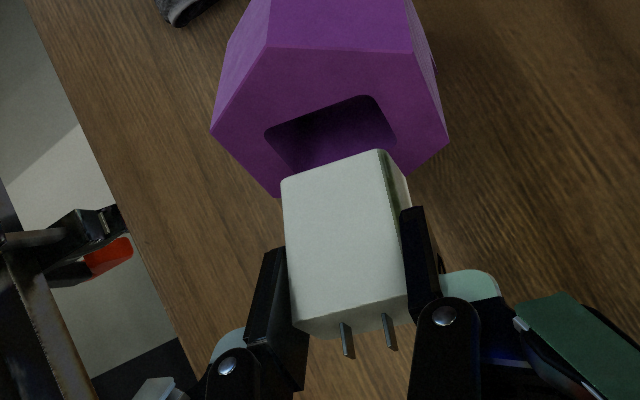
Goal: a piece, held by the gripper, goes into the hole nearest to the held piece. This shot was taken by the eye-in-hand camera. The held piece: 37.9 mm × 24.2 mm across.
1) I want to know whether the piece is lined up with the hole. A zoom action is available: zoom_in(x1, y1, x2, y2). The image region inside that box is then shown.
zoom_in(160, 20, 540, 400)
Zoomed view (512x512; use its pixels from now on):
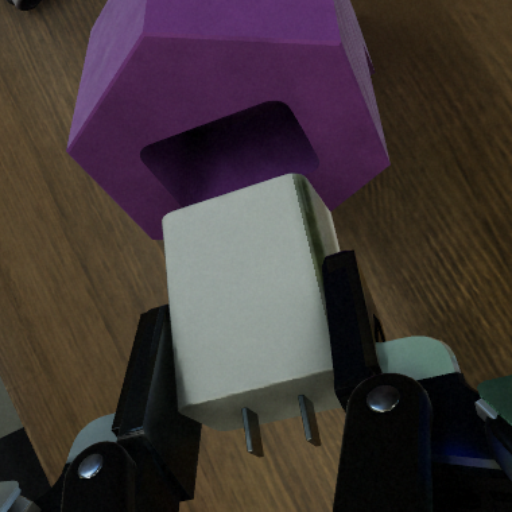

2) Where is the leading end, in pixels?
(246, 216)

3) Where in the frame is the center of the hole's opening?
(230, 159)

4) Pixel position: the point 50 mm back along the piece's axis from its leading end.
(277, 413)

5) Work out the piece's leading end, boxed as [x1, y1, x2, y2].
[163, 168, 329, 257]

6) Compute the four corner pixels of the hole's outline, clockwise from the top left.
(133, 150), (284, 93), (323, 168), (186, 213)

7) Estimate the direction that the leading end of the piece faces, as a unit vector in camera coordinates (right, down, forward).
[-0.10, -0.83, 0.55]

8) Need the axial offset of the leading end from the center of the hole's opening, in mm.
20.1 mm

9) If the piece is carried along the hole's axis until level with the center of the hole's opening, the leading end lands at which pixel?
(244, 157)

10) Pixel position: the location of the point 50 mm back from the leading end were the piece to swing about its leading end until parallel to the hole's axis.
(253, 410)

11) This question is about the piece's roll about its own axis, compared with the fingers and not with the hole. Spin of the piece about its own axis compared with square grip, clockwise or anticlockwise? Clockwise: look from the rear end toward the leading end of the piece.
anticlockwise

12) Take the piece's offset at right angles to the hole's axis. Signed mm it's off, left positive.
-4.0 mm

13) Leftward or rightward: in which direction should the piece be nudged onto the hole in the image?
Leftward

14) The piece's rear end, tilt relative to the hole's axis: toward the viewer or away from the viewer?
away

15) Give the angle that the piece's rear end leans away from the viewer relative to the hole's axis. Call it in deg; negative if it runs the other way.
3

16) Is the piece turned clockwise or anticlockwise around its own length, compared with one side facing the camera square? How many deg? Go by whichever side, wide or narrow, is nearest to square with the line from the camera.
anticlockwise, 18°

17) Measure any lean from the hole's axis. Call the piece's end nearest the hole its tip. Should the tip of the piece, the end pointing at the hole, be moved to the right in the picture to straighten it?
Yes
